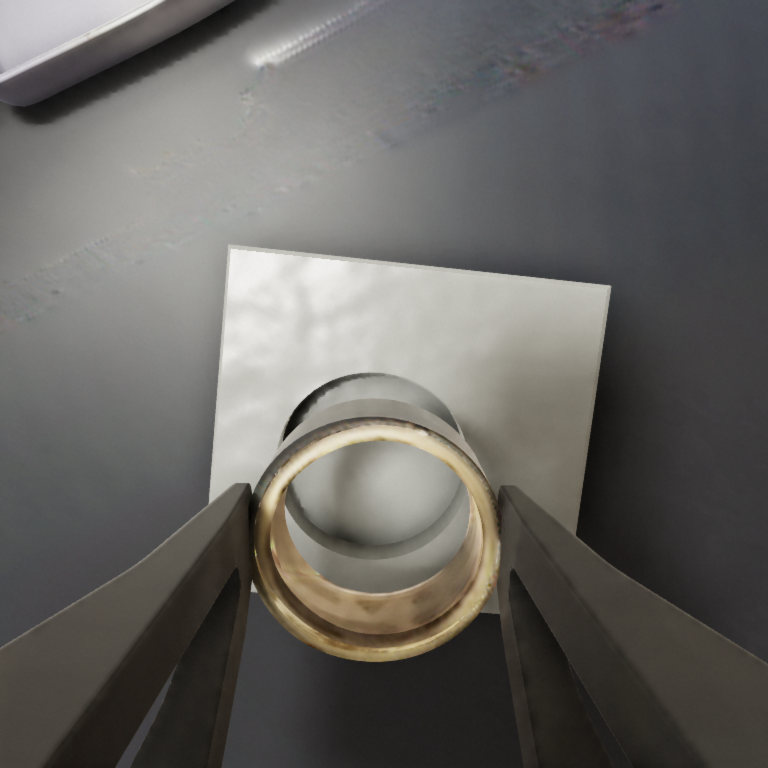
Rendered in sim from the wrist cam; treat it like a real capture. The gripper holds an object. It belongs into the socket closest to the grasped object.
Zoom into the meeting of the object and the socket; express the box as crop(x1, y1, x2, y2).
crop(210, 230, 650, 670)
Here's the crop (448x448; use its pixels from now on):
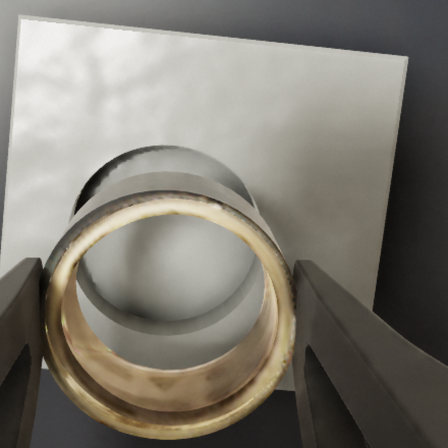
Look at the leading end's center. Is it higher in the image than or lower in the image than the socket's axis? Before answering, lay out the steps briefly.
Leading end at [169, 284], socket at [165, 241]
Gap along the axis ≈ 31.0 mm
Pushed straight in, it lands at [167, 244]
Its miss has a component of 2.9 px toward the bottom of the picture
Scale that way ≈ 4.06 px/mm
Offset = 2.9 / 4.06 = 0.7 mm
Final answer: lower
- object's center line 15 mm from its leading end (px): [169, 315]
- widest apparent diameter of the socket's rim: 197 px
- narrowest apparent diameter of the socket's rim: 189 px
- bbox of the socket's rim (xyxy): [67, 145, 263, 335]
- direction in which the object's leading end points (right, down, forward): [-0.01, -0.16, 0.99]
